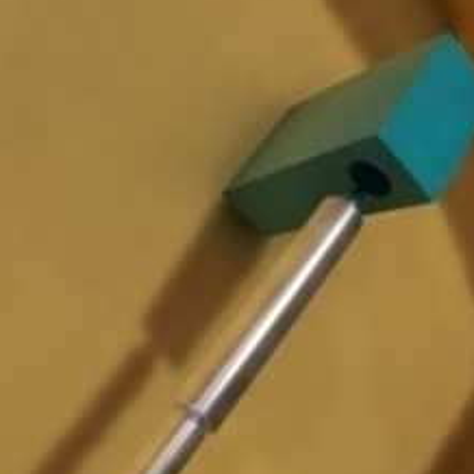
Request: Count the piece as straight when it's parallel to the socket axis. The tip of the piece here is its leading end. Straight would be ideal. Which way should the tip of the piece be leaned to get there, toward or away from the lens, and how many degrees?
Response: Toward the lens, 7°
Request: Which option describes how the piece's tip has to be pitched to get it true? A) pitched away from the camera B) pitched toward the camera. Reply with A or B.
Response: B
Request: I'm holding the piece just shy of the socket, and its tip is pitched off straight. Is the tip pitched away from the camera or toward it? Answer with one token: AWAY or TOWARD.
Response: AWAY
